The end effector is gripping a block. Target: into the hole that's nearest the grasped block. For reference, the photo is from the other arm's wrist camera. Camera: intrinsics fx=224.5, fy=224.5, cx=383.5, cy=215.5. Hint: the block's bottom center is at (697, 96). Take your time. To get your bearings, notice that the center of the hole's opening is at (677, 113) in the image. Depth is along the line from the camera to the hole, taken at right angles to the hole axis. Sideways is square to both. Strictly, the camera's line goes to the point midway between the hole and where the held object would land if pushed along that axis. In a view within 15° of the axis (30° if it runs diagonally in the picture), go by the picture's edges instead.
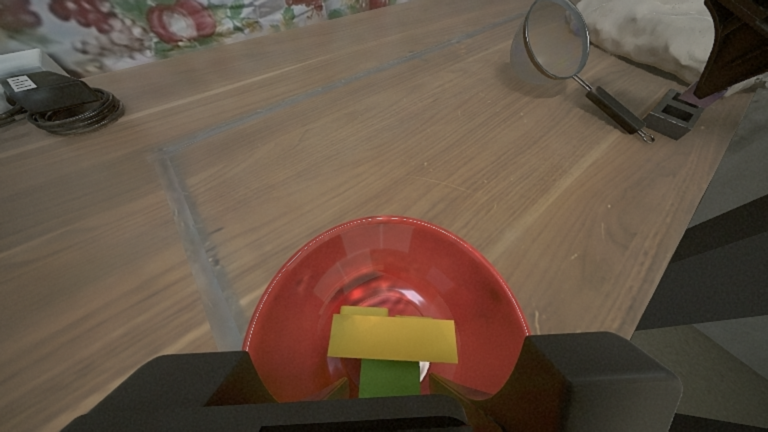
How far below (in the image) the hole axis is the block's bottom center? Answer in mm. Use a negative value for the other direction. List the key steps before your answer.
Bottom at (697, 96), hole at (677, 113)
Gap along the axis ≈ 23.9 mm
Pushed straight in, it lands at (677, 113)
Its miss has a component of 0.3 px down in the image
Scale that way ≈ 0.86 px/mm
Offset = 0.3 / 0.86 = 0.3 mm
Answer: 0.3
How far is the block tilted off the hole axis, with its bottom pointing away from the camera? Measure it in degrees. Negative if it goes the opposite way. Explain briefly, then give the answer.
If it were straight, the block would be seen about 74° from end-on
It's seen about 60° from end-on
Its rear end leans 74 - 60 = 14° toward the camera, so its bottom points away from the camera
Answer: 14
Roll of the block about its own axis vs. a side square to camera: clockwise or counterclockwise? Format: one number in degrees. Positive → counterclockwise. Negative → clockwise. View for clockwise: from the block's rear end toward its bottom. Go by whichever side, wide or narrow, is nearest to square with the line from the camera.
5
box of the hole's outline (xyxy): [660, 103, 694, 122]
